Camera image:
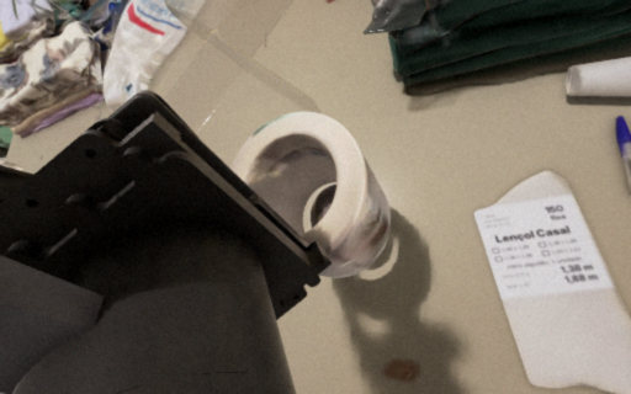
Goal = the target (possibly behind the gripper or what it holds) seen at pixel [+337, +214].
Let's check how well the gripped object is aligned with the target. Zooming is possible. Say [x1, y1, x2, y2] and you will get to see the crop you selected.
[240, 140, 420, 320]
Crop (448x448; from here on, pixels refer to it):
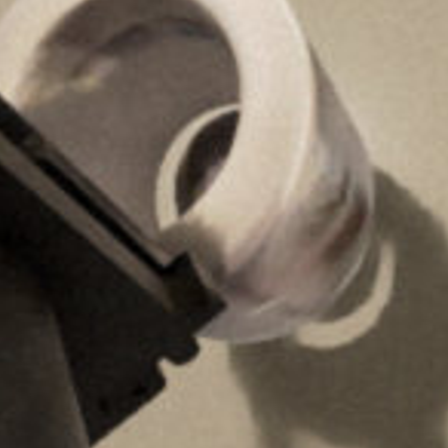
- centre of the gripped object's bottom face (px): x=236, y=192
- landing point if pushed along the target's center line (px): x=239, y=194
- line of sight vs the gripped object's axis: 24°
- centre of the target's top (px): x=242, y=185

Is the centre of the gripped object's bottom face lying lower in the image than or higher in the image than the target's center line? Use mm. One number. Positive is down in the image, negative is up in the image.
4

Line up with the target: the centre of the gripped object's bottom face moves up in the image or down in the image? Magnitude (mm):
up, 4 mm
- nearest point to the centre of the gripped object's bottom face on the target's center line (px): x=239, y=182

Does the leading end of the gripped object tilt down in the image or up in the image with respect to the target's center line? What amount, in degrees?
down, 4°

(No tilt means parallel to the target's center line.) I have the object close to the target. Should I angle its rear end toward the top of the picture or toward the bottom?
Bottom
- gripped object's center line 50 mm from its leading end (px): x=191, y=156
